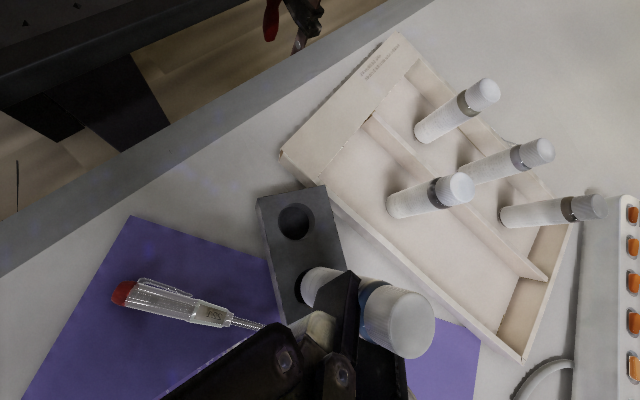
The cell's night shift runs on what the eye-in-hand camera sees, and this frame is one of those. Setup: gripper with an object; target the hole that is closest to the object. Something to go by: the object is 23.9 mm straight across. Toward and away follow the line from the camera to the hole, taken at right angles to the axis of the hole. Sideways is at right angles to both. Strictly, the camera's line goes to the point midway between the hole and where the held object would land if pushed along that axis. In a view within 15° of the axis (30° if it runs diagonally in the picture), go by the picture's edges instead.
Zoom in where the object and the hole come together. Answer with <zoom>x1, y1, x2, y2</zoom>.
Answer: <zoom>260, 230, 430, 400</zoom>
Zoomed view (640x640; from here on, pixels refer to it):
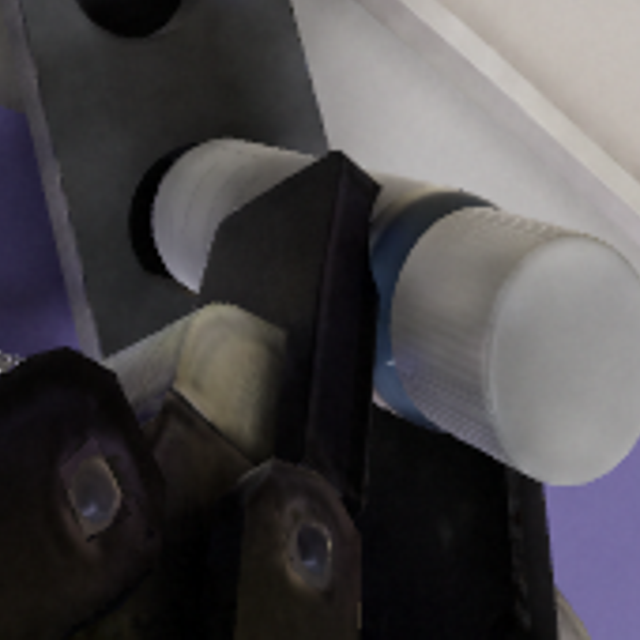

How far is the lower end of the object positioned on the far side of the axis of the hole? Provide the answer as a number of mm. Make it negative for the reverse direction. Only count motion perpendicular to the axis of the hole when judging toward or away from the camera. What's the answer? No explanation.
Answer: -2.2

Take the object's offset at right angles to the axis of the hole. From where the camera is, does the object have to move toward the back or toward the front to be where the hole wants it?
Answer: back

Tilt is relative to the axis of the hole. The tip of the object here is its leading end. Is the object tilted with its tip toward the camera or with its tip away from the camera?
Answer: It's tilted 8° with its tip toward the camera.

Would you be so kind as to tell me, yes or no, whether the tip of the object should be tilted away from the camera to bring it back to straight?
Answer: Yes
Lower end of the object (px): (216, 212)
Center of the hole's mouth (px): (201, 218)
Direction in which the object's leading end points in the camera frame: [-0.42, 0.15, 0.89]
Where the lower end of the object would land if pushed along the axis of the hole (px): (195, 202)
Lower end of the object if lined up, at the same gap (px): (222, 230)
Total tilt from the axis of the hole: 8°
